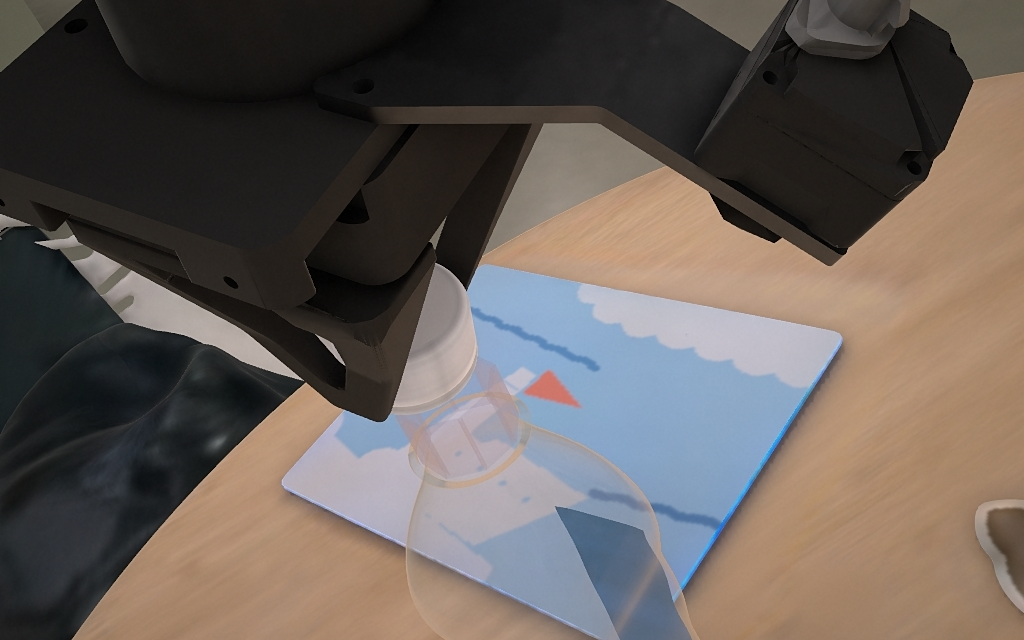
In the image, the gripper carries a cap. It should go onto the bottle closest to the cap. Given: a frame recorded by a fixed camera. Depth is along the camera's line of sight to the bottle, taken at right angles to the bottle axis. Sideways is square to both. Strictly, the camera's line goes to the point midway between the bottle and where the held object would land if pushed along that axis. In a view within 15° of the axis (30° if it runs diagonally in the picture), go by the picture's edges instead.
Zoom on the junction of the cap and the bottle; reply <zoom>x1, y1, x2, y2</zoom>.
<zoom>300, 230, 580, 510</zoom>
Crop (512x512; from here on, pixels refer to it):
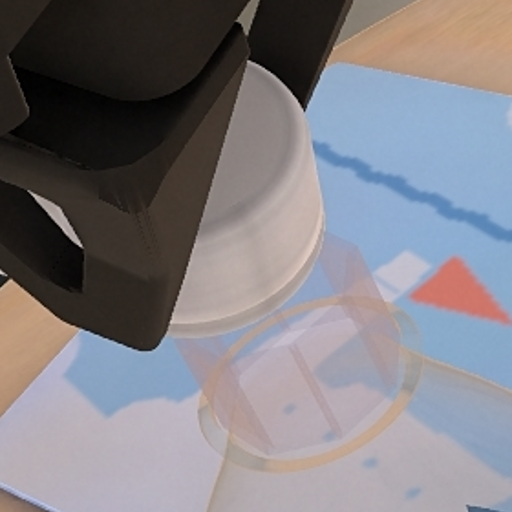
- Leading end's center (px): [205, 244]
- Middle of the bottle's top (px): [265, 293]
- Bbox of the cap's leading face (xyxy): [86, 151, 323, 344]
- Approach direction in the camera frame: [0.34, 0.75, 0.56]
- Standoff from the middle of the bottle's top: 9.1 mm
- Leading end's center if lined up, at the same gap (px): [239, 243]
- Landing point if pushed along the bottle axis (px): [231, 293]
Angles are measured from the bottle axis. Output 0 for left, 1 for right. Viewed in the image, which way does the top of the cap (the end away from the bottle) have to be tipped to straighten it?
0
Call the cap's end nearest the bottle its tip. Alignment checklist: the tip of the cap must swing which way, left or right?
right
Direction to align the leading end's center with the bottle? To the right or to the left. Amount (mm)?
4.0 mm right
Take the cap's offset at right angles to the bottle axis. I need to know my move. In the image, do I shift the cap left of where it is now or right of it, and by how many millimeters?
Right of it, 4.0 mm
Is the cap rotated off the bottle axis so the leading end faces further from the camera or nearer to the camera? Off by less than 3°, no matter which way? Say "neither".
Further
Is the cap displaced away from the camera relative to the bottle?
Yes
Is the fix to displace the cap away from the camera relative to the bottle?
No
